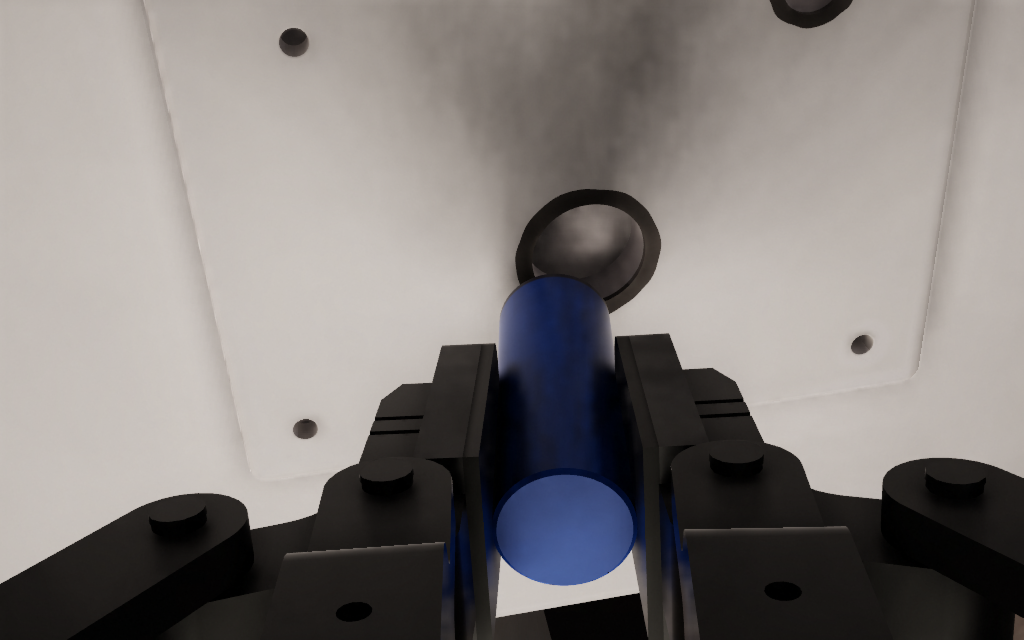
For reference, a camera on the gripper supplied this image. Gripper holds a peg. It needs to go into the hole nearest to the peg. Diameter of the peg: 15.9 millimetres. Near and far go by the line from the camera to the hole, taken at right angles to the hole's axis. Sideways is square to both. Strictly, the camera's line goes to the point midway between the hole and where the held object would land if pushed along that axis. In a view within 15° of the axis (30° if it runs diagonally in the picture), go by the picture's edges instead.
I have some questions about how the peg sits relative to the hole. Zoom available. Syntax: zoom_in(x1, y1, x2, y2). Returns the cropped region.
zoom_in(210, 10, 800, 600)
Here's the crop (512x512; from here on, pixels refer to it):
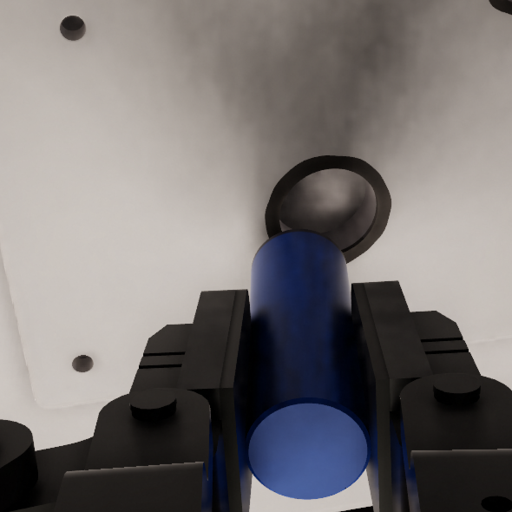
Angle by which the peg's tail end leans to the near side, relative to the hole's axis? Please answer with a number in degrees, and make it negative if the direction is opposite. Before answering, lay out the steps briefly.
Leading end at (298, 270)
30 mm back along its center line: (303, 369)
If it were straight, that would be at (341, 382)
The difference has a component of 23.5 px to the near side
At about 5.39 px/mm, that's 23.5 / 5.39 = 4.4 mm
Its tail end leans asin(4.4 / 30) = 8° that way, so its leading end points to the far side
Answer: 8
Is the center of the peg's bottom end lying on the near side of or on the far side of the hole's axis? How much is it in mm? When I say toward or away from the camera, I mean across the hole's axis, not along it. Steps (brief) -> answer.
Leading end at (298, 270), hole at (328, 213)
Gap along the axis ≈ 7.4 mm
Pushed straight in, it lands at (290, 248)
Its miss has a component of 16.5 px to the far side
Scale that way ≈ 4.9 px/mm
Offset = 16.5 / 4.9 = 3.4 mm
Answer: Far side, 3.4 mm
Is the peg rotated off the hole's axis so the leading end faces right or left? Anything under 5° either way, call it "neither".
Right
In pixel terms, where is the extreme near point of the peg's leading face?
(282, 230)
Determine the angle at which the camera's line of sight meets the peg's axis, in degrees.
28°
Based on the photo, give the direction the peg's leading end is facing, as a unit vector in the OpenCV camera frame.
[0.01, -0.46, 0.89]
